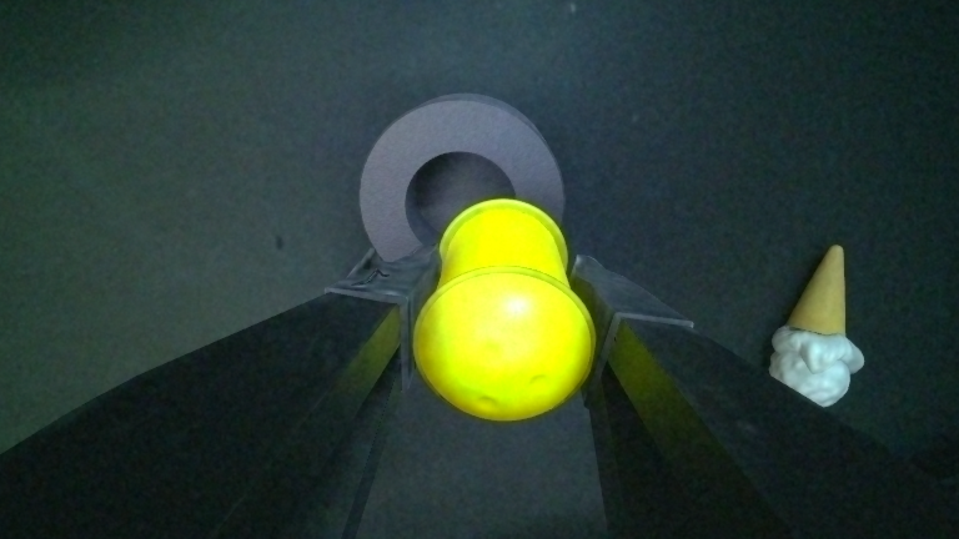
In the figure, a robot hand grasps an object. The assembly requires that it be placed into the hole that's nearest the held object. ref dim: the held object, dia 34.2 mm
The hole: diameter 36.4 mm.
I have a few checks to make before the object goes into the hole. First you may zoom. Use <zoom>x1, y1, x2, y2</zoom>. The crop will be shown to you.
<zoom>350, 70, 700, 420</zoom>
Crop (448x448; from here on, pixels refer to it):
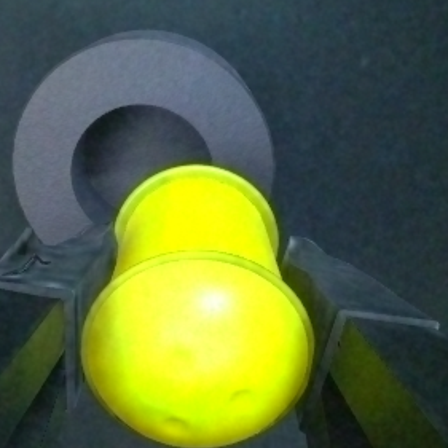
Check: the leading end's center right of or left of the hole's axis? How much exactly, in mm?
14 mm right
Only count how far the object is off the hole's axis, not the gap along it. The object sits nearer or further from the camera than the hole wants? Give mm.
Further, 4 mm.
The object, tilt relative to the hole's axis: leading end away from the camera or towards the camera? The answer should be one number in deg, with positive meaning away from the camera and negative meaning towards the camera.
1
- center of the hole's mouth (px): (142, 177)
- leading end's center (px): (195, 243)
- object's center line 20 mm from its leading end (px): (195, 288)
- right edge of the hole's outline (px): (213, 185)
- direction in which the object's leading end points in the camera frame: [0.04, -0.41, 0.91]
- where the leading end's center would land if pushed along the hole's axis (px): (193, 197)
